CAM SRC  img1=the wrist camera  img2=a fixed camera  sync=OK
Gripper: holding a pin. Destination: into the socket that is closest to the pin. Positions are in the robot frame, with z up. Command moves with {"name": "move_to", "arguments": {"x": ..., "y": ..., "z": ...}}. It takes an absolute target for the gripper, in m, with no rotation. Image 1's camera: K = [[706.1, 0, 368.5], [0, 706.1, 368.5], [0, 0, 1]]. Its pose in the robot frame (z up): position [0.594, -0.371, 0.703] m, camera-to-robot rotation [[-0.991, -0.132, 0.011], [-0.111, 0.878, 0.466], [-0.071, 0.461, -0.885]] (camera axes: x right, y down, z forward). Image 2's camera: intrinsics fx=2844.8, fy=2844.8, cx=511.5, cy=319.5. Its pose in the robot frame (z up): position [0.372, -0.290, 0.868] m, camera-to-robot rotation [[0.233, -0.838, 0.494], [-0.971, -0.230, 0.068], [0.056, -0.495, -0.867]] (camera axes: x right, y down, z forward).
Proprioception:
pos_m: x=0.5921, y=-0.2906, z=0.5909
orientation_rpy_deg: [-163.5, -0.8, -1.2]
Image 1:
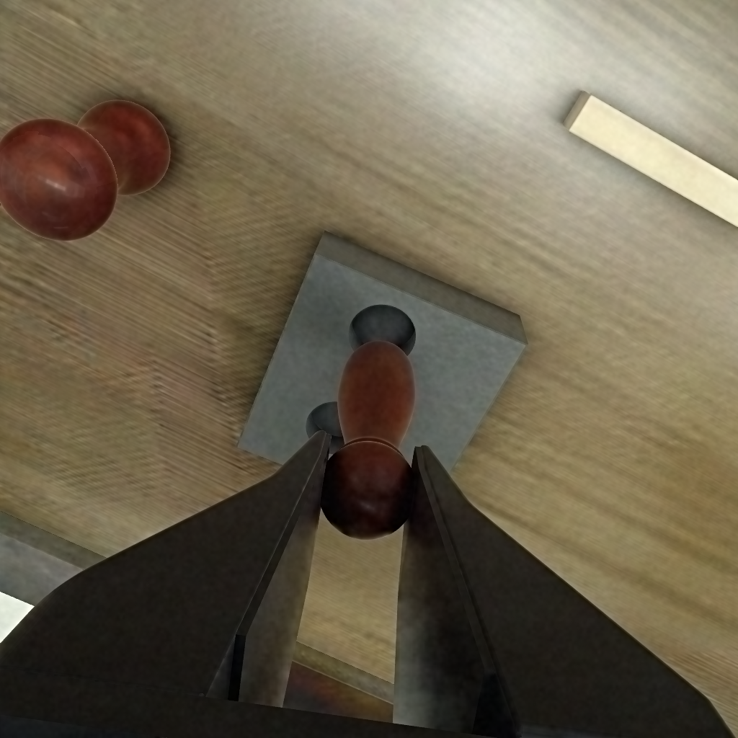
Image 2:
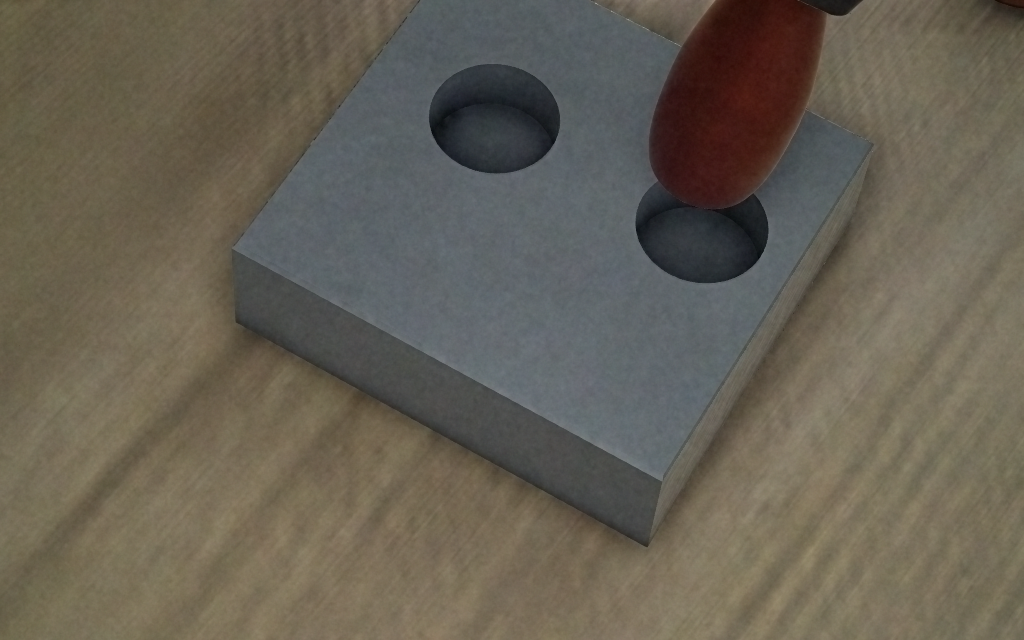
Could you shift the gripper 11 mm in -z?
{"name": "move_to", "arguments": {"x": 0.5921, "y": -0.2906, "z": 0.5799}}
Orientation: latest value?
[-163.5, -0.8, -1.2]
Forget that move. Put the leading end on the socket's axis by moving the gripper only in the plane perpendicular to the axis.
{"name": "move_to", "arguments": {"x": 0.5925, "y": -0.2922, "z": 0.5909}}
